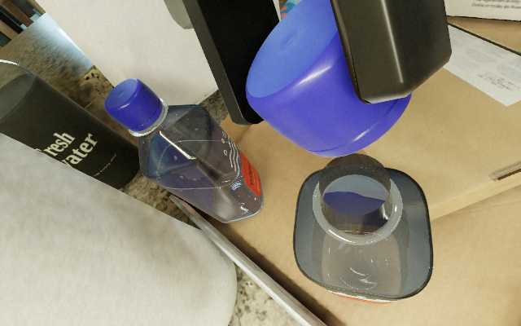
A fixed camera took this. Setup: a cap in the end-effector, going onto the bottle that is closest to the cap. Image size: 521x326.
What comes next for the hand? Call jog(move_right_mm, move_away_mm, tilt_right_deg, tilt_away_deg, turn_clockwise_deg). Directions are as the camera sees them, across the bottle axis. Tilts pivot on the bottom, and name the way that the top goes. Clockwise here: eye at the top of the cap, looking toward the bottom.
jog(-0.5, -5.9, 27, -3, 0)
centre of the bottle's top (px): [352, 182]
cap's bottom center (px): [349, 105]
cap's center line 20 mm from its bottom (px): [296, 48]
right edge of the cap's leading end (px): [415, 72]
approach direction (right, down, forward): [0.34, 0.48, 0.81]
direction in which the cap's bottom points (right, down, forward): [0.72, 0.43, 0.55]
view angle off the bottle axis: 24 deg
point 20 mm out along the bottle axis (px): [350, 151]

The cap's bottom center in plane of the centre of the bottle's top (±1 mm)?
no
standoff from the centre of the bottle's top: 32 mm
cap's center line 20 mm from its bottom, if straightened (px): [343, 29]
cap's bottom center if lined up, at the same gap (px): [348, 125]
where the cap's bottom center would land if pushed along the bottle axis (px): [353, 166]
